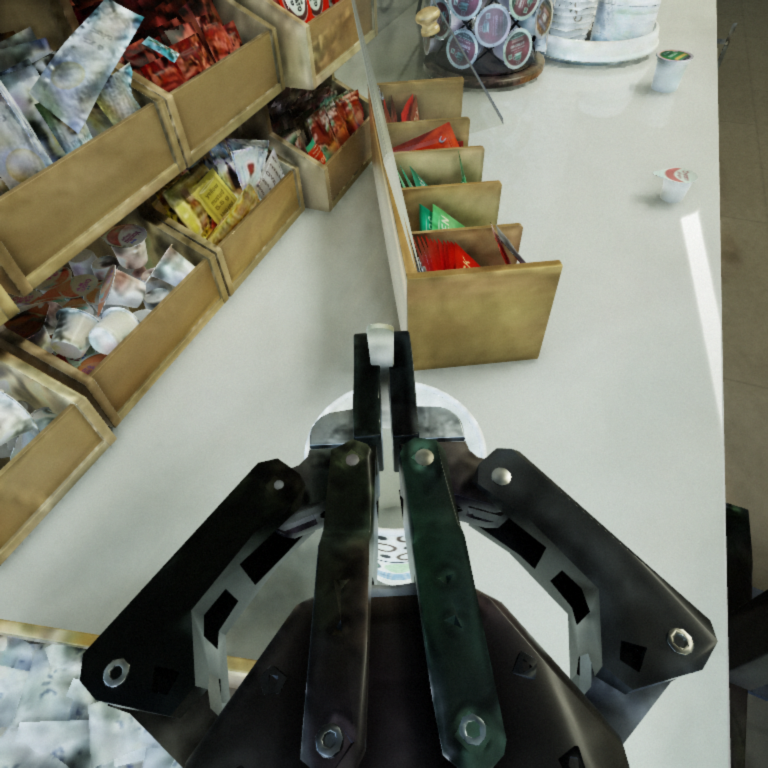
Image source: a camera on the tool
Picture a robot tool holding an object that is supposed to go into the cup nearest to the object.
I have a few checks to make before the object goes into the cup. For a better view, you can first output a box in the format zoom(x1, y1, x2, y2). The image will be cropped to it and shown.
zoom(240, 310, 560, 630)
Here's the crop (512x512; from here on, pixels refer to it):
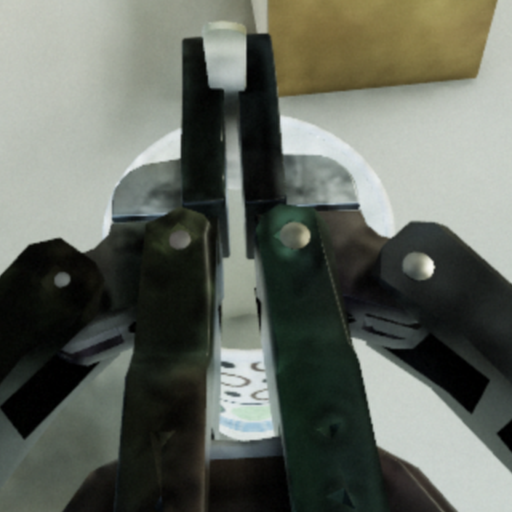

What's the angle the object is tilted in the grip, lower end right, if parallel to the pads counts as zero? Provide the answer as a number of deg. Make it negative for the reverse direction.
0

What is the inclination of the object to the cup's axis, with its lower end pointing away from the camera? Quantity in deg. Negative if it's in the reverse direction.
27

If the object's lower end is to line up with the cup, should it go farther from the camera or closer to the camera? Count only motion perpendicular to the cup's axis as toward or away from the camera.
closer

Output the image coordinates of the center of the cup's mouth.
(247, 220)

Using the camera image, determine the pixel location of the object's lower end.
(233, 187)

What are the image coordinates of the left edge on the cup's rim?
(110, 227)

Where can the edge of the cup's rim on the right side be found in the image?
(385, 214)

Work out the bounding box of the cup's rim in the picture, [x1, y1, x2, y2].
[112, 117, 385, 349]

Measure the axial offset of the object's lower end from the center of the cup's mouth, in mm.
2.7

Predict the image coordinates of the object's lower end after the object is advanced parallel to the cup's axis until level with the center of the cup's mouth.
(233, 192)

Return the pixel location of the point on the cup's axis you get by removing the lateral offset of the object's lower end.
(247, 215)
